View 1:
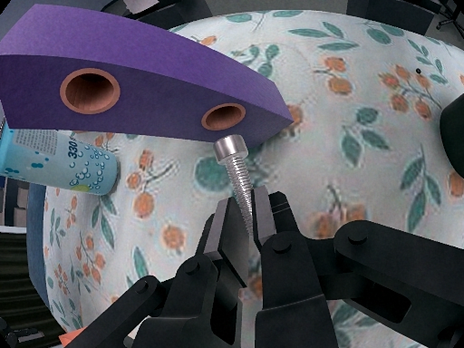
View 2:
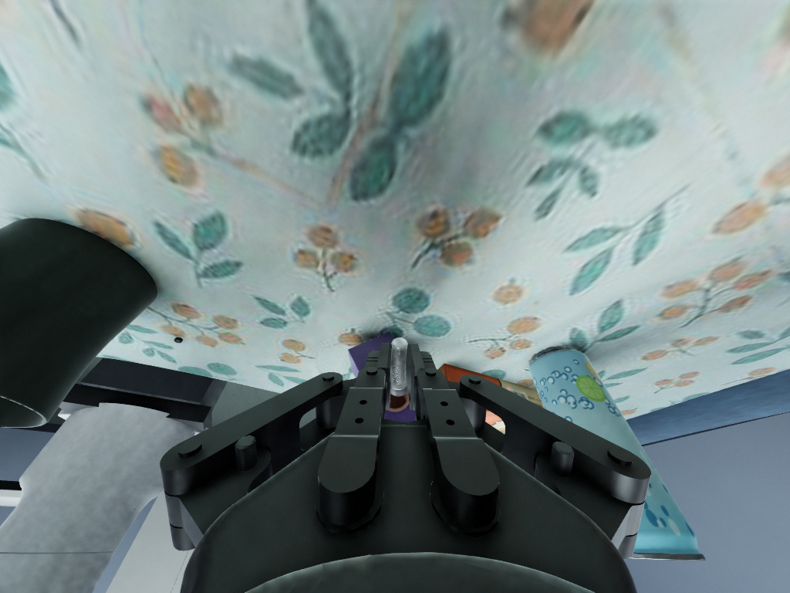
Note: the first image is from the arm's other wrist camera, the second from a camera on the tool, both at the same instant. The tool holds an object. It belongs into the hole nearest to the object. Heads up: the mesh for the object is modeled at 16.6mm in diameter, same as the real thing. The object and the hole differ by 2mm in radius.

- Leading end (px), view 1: (227, 141)
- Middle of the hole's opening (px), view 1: (223, 117)
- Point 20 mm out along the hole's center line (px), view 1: (234, 149)
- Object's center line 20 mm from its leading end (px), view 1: (239, 176)
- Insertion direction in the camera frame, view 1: [-0.28, -0.92, 0.28]
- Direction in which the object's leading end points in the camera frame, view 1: [-0.31, -0.93, 0.21]
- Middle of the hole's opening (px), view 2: (394, 394)
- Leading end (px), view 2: (398, 386)
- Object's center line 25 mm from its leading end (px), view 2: (398, 366)
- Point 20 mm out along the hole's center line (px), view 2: (395, 383)
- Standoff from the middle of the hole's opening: 14 mm
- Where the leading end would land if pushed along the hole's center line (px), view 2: (397, 394)
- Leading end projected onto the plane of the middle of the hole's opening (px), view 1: (220, 119)
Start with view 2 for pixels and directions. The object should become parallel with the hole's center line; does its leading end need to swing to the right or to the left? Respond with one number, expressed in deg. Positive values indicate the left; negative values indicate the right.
0.9
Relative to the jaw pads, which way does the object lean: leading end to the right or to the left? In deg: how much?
Right, 0.3°
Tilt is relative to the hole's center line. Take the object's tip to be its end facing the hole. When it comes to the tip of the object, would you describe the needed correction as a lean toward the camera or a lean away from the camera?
Away
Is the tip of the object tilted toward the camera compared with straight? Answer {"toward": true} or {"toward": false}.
{"toward": true}
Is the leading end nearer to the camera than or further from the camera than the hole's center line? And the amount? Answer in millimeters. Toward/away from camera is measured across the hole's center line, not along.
0 mm
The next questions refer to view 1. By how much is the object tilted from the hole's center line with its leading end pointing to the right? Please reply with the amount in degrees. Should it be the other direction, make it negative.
-1.5
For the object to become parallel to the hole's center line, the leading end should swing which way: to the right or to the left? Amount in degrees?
Right, 1.5°
